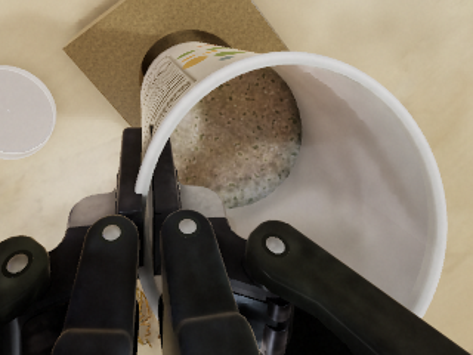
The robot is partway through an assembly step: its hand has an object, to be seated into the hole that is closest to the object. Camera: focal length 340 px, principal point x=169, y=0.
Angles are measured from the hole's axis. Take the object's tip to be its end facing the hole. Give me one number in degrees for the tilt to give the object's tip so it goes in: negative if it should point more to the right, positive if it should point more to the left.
-7°
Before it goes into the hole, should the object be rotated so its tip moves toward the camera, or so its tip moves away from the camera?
It should be rotated so its tip moves toward the camera.
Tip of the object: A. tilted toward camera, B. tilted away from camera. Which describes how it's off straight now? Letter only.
B
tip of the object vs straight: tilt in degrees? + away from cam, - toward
+17°
